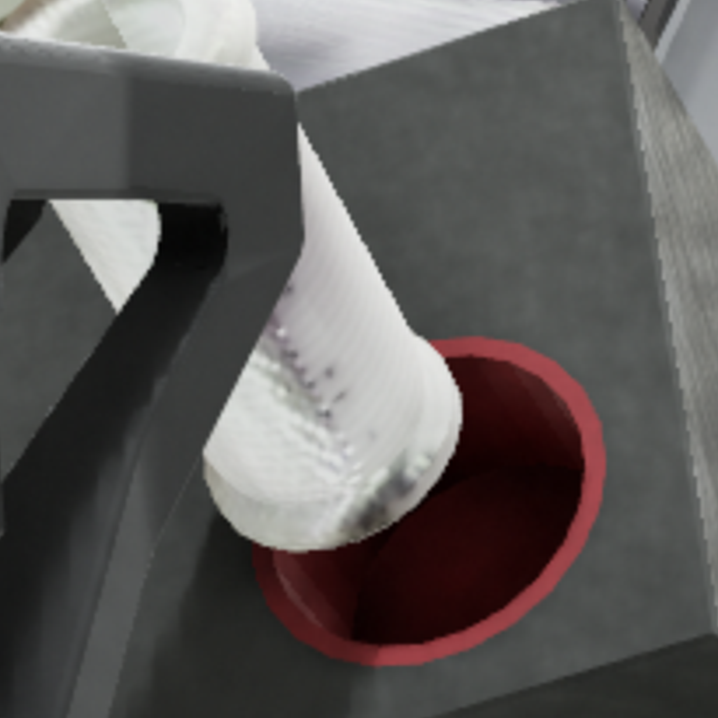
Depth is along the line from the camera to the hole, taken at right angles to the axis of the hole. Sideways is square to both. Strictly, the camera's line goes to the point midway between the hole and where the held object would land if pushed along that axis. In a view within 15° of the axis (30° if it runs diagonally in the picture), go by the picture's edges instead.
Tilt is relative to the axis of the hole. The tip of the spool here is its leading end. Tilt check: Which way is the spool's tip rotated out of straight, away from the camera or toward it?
The tip is rotated 5° toward the camera.
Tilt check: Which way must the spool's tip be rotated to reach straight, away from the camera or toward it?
The tip must be rotated 5° away from the camera.
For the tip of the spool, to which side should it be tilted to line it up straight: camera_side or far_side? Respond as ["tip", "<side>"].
["tip", "far_side"]
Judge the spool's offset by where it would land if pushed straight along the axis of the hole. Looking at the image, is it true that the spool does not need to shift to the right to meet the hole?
No
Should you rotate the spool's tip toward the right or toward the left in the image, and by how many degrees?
Toward the right, 4°
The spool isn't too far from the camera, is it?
Yes, it is.
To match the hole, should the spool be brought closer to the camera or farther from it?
Closer
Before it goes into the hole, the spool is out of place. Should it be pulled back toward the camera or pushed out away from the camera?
Pulled back
